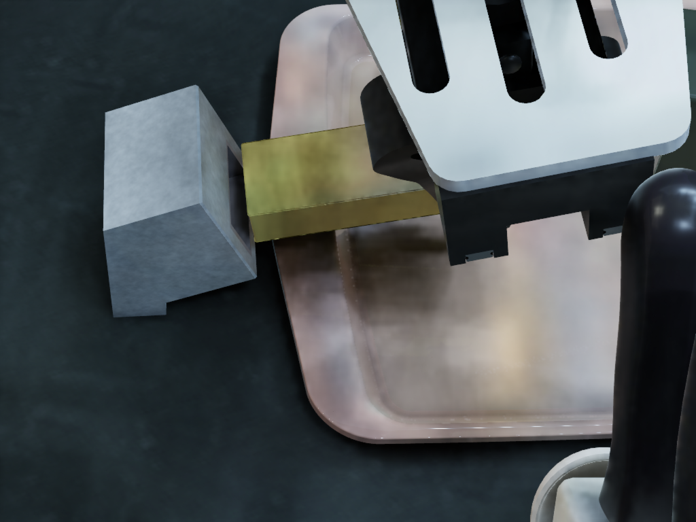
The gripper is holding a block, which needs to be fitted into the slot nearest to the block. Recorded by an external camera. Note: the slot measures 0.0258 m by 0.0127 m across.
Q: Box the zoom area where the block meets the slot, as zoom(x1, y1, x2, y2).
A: zoom(200, 40, 460, 300)
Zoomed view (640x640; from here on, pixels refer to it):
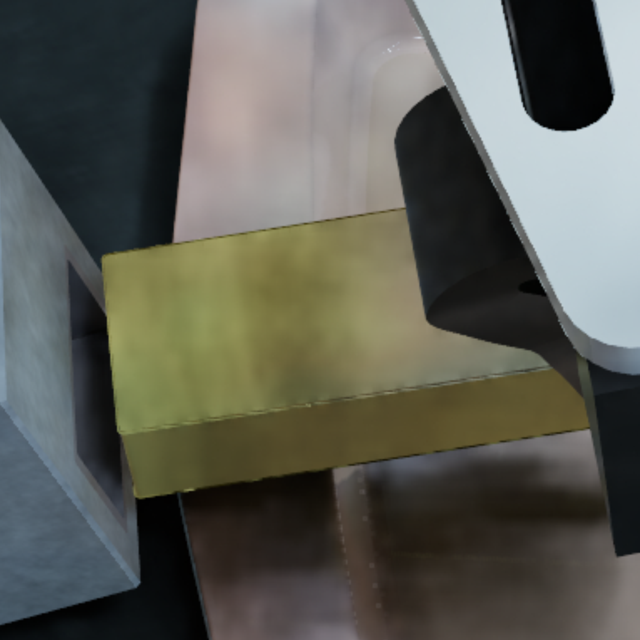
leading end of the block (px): (117, 376)
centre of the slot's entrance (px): (95, 387)
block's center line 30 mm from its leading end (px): (402, 331)
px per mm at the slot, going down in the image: 9.6
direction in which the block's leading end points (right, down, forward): [-0.99, 0.15, 0.01]
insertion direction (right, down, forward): [-0.94, 0.25, 0.22]
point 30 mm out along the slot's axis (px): (365, 310)
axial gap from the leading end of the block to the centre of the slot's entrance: 0.33 cm
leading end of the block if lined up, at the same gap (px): (124, 379)
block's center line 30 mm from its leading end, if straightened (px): (389, 297)
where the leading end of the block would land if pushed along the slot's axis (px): (88, 384)
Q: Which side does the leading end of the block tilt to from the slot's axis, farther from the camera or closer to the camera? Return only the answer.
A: closer
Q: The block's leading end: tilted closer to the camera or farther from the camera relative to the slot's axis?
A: closer
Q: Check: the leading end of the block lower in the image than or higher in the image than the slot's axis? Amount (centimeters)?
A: higher, 0.06 cm
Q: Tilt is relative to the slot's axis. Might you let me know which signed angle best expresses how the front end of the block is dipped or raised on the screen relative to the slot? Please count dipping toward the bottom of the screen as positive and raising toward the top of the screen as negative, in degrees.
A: -7°
